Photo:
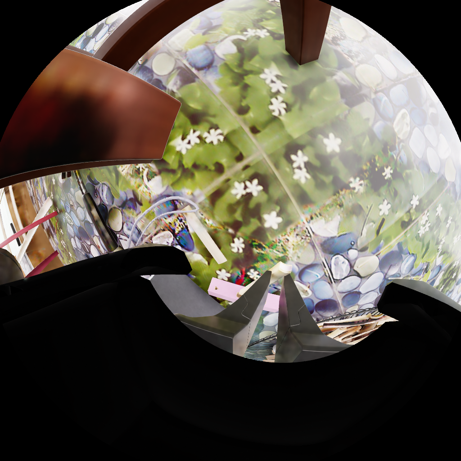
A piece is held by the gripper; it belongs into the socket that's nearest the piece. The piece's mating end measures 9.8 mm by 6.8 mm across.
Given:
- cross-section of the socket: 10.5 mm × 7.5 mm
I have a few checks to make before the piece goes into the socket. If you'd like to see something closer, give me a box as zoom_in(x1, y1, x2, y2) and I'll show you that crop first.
zoom_in(190, 240, 290, 340)
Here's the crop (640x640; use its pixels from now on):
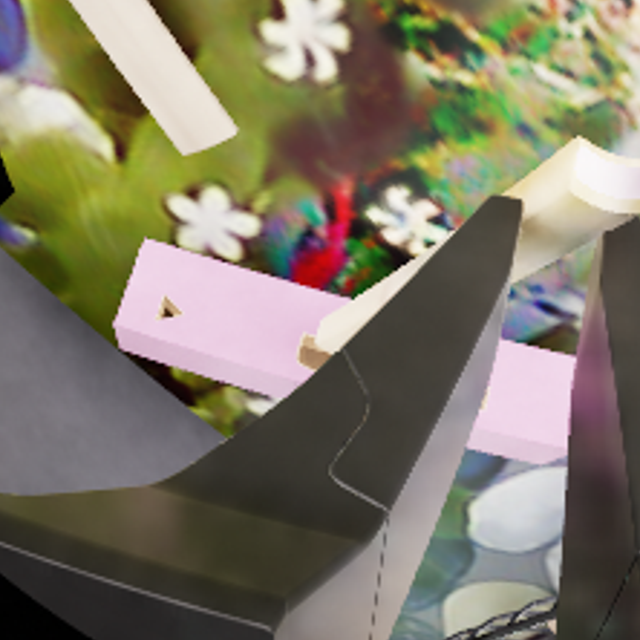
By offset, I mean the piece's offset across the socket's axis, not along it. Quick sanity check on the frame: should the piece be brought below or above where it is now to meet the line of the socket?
Below
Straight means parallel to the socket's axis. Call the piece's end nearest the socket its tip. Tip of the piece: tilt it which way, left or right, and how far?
4.3° to the right
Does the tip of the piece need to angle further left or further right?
Further right
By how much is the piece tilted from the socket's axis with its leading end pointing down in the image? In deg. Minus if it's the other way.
-5.8
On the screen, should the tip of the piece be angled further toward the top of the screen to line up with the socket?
No
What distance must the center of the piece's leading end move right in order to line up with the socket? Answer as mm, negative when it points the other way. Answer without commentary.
-2.0
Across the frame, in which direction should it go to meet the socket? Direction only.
left
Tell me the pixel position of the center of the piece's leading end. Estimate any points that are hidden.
(338, 339)
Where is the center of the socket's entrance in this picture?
(322, 355)
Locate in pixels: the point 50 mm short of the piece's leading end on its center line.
(397, 306)
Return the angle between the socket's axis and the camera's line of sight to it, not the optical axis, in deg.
13.2°
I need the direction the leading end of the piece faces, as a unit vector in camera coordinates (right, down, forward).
[-0.14, 0.46, 0.88]
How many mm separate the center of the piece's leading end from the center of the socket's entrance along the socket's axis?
Hard to tell from nearly end-on: probably 0 to 22 mm. A side view would settle it.
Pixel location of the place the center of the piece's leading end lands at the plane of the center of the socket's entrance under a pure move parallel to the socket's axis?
(330, 351)
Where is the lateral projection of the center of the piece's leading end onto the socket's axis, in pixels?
(329, 344)
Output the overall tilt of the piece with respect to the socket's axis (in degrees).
7.2°
